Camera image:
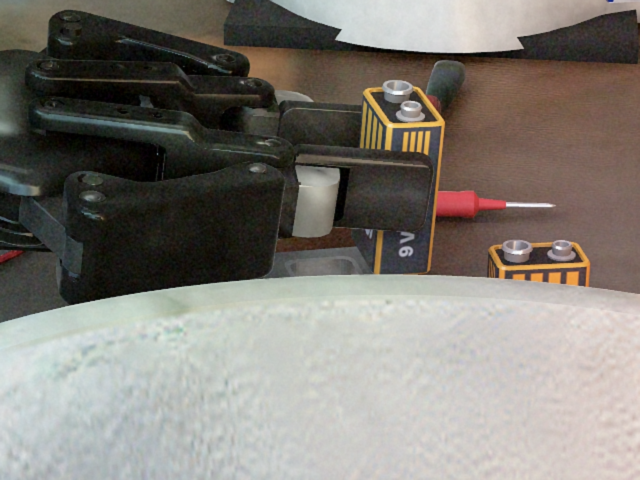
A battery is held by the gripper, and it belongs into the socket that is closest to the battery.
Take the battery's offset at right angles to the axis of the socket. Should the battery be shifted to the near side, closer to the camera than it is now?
Yes
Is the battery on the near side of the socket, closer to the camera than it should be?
No
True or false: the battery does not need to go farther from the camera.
True
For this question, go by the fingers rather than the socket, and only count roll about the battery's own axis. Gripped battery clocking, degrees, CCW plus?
+7°
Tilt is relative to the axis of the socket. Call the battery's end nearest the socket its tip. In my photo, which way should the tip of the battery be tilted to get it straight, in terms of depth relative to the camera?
Toward the camera
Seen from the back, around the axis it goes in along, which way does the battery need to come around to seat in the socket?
Clockwise
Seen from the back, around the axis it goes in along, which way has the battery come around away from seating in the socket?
Counterclockwise
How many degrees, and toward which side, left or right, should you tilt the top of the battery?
3 degrees, left
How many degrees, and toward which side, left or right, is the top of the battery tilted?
3 degrees, right
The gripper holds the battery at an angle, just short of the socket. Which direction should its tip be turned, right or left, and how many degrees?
Right, 3 degrees
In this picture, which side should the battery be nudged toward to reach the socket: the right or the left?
It should be nudged toward the left.
